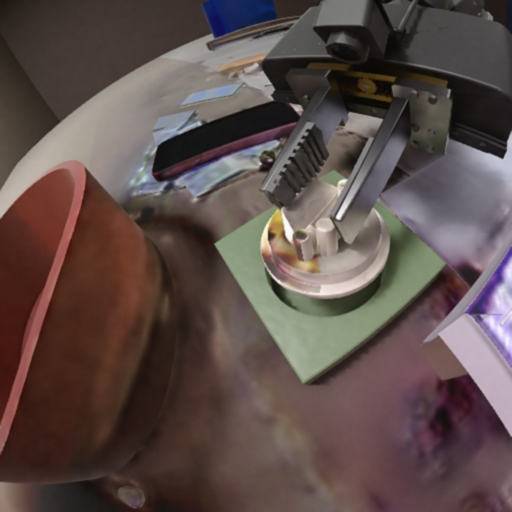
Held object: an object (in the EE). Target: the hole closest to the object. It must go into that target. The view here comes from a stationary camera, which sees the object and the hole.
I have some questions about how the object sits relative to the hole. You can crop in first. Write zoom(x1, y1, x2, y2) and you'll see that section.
zoom(190, 170, 420, 400)
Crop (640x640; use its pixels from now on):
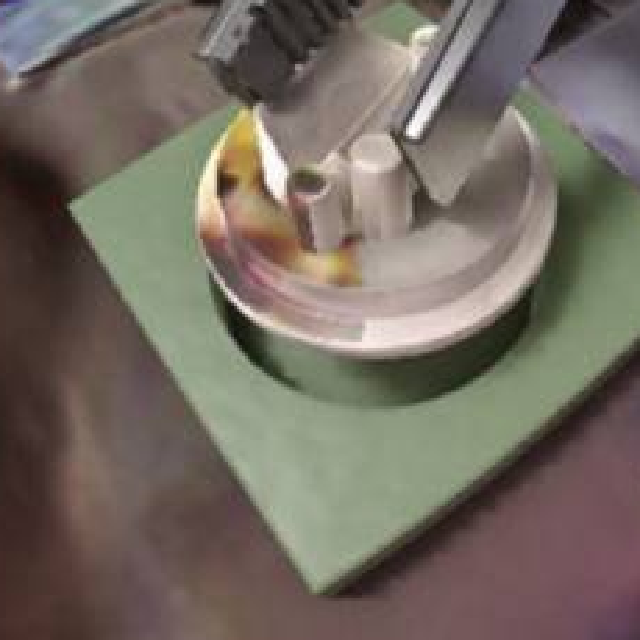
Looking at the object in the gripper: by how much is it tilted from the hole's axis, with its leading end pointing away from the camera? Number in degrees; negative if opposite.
-4
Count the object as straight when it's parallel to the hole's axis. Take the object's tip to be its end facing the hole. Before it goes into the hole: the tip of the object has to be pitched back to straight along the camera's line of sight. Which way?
Away from the lens
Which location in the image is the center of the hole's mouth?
(375, 241)
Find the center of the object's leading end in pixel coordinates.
(375, 197)
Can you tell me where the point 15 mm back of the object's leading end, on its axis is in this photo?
(370, 143)
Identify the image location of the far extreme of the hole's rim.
(366, 111)
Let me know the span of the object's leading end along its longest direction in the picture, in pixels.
352 px
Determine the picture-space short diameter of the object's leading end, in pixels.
282 px
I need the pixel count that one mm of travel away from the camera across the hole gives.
4.2
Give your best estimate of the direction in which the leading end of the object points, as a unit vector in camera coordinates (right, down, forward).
[0.26, 0.58, 0.77]
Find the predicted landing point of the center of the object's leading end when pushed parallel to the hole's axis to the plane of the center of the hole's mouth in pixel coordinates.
(378, 237)
